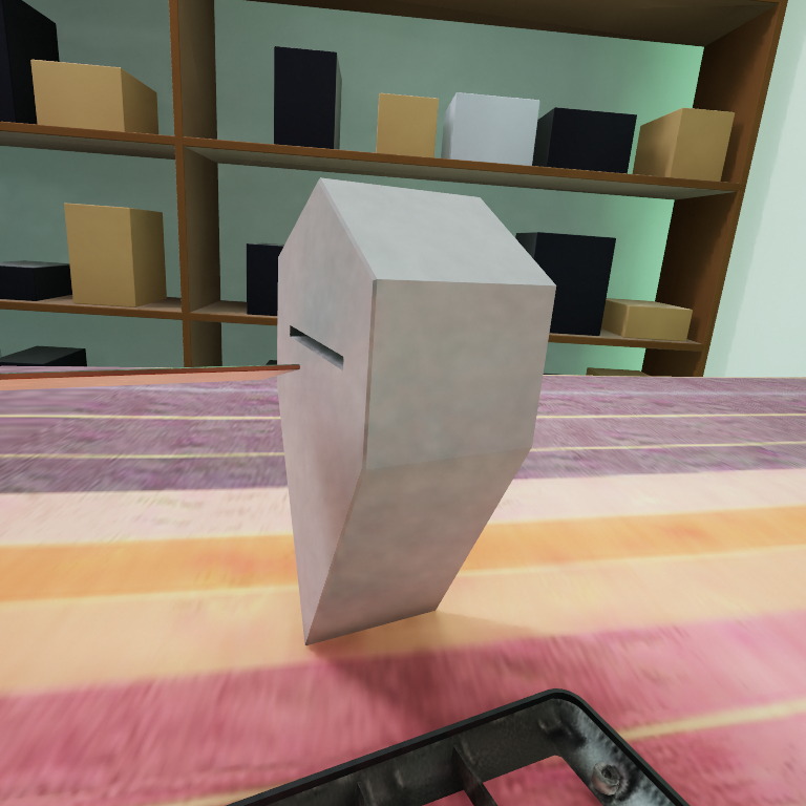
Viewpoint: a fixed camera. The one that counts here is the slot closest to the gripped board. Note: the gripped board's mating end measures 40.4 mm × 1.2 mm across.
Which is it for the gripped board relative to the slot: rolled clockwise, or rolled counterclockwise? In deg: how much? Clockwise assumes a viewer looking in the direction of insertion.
18 degrees counterclockwise

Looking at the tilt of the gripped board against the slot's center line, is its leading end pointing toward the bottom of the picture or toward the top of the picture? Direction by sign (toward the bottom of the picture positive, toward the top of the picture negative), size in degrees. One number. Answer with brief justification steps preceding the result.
Leading end at (278, 372)
50 mm back along its center line: (41, 381)
If it were straight, that would be at (40, 383)
The difference has a component of 1.7 px toward the top of the picture
At about 4.8 px/mm, that's 1.7 / 4.8 = 0.4 mm
Its back end leans asin(0.4 / 50) = 0° that way
Final answer: 0

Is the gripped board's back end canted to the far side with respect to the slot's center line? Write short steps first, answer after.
If it were straight, the gripped board would be seen about 75° from end-on
It's seen about 77° from end-on
Its back end leans 77 - 75 = 2° to the far side, so its leading end points to the near side
Final answer: yes

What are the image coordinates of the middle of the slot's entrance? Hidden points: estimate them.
(313, 345)

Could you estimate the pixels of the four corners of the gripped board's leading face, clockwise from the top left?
(261, 375), (300, 363), (300, 369), (262, 379)

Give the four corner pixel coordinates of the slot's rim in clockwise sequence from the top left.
(289, 325), (343, 356), (343, 371), (289, 336)

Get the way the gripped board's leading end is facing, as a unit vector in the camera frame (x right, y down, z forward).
[0.90, -0.06, 0.44]

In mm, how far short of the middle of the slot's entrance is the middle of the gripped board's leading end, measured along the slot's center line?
10.0 mm

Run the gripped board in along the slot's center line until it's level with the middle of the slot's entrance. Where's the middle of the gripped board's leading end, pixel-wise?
(317, 371)
